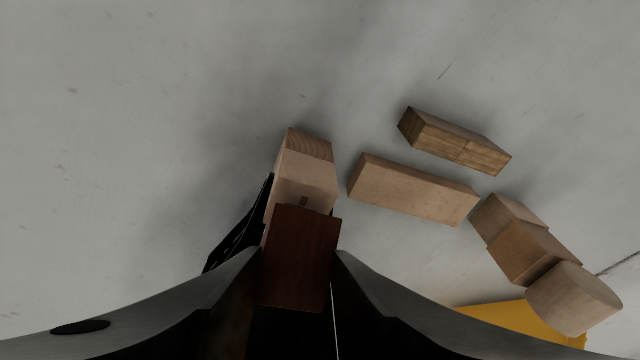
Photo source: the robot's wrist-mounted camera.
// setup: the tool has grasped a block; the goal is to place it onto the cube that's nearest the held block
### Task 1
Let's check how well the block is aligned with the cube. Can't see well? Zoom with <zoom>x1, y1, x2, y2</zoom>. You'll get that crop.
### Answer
<zoom>220, 160, 410, 350</zoom>
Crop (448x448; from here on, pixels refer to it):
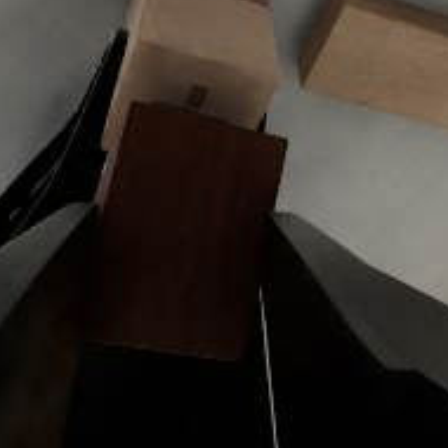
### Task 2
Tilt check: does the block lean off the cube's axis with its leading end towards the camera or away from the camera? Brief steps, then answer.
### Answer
Leading end at (187, 170)
20 mm back along its center line: (186, 262)
If it were straight, that would be at (184, 258)
The difference has a component of 3.8 px away from the camera
At about 4.06 px/mm, that's 3.8 / 4.06 = 0.9 mm
Its tail end leans asin(0.9 / 20) = 3° that way, so its leading end points towards the camera
Answer: towards
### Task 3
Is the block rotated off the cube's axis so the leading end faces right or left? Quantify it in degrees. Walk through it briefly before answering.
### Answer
Leading end at (187, 170)
20 mm back along its center line: (186, 262)
If it were straight, that would be at (184, 258)
The difference has a component of 2.9 px right
At about 6.22 px/mm, that's 2.9 / 6.22 = 0.5 mm
Its tail end leans asin(0.5 / 20) = 1° that way, so its leading end points left
Answer: 1° left
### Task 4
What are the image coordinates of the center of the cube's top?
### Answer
(188, 116)
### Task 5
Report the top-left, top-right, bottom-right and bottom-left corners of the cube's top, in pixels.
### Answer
(137, 38), (283, 80), (231, 183), (98, 150)
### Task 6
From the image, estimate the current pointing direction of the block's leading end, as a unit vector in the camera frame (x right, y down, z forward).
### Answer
[-0.06, -0.59, 0.81]
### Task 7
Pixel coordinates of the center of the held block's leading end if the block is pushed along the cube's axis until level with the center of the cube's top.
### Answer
(189, 119)
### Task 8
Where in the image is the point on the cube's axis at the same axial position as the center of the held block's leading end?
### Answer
(185, 167)
